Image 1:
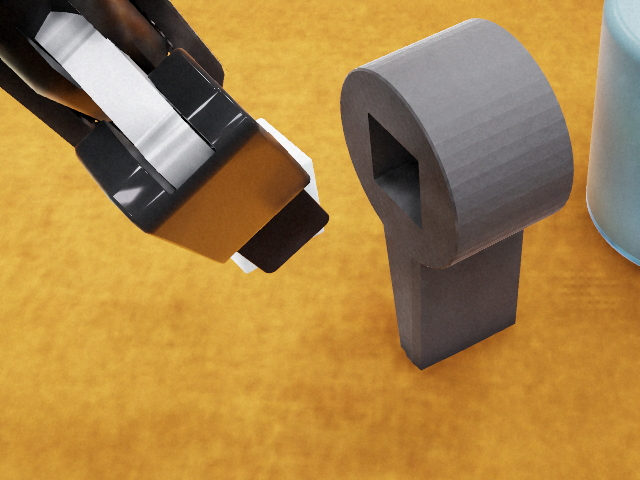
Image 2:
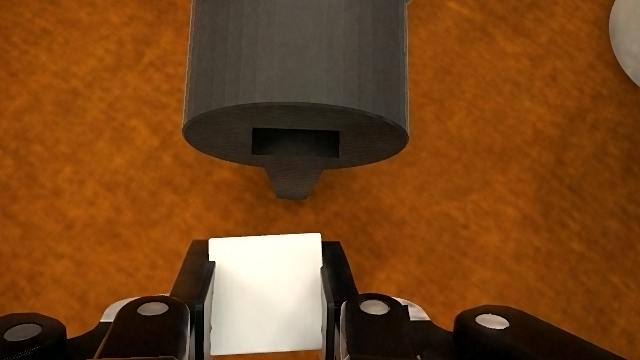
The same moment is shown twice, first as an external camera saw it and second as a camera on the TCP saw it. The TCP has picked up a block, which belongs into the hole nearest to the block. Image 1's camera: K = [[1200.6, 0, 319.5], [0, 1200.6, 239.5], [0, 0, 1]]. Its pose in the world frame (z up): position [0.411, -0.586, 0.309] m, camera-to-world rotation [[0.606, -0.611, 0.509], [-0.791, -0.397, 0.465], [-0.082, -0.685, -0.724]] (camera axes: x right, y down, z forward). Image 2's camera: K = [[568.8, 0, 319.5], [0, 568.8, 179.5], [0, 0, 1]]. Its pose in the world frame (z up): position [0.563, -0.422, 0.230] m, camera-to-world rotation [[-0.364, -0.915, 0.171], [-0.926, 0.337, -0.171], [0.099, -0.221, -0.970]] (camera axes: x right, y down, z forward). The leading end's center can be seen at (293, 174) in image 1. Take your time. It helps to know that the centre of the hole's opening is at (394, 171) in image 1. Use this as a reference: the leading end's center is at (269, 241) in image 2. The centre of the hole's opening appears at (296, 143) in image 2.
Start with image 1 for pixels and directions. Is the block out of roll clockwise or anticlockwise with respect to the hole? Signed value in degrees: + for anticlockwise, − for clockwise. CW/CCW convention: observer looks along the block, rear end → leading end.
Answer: 3
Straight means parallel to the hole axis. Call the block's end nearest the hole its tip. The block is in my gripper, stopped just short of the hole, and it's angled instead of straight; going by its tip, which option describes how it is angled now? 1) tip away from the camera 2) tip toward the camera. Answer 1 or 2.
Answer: 1
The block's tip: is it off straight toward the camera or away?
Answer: Away, by 3°.
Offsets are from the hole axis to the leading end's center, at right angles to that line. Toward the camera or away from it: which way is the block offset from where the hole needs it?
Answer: Toward
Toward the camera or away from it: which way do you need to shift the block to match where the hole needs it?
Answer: Away
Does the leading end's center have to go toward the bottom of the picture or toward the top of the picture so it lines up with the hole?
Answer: Down
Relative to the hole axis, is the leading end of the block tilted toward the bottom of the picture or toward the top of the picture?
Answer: Up
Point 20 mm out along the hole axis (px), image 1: (331, 201)
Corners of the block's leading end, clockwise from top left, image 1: (261, 116), (312, 159), (325, 231), (276, 187)
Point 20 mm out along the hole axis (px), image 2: (294, 218)
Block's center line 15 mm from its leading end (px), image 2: (271, 306)
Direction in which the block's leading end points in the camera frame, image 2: [-0.05, -0.98, 0.22]
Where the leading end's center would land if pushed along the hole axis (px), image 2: (273, 132)
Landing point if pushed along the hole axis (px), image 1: (381, 134)
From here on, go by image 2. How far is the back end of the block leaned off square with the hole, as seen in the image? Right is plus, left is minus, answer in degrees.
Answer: 4°
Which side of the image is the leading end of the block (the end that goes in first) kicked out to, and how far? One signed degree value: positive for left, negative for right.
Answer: 4°
